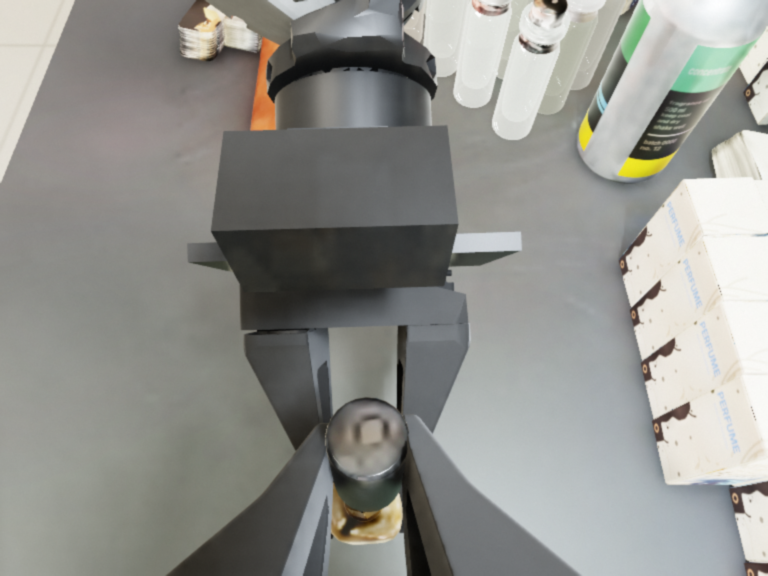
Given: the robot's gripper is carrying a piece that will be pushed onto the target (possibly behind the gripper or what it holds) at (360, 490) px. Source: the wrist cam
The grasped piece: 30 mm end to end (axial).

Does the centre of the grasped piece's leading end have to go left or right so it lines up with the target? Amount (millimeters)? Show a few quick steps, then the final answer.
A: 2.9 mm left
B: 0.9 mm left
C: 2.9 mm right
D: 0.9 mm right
Leading end at (368,476), target at (360,490)
Gap along the axis ≈ 33.3 mm
Pushed straight on, it lands at (370,492)
Its miss has a component of 10.1 px right
Scale that way ≈ 3.49 px/mm
Offset = 10.1 / 3.49 = 2.9 mm
Answer: A

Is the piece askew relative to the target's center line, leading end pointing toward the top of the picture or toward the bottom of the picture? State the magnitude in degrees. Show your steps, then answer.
Leading end at (368,476)
20 mm back along its center line: (367,451)
If it were straight, that would be at (366,462)
The difference has a component of 11.9 px toward the top of the picture
At about 5.23 px/mm, that's 11.9 / 5.23 = 2.3 mm
Its rear end leans asin(2.3 / 20) = 7° that way, so its leading end points toward the bottom of the picture
Answer: down, 7°

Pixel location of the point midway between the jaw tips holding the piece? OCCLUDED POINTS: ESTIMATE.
(367,442)

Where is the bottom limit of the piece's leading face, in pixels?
(367,513)

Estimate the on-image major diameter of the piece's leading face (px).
71 px

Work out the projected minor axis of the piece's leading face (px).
68 px

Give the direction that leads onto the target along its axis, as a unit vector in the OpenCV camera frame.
[-0.01, 0.45, 0.89]
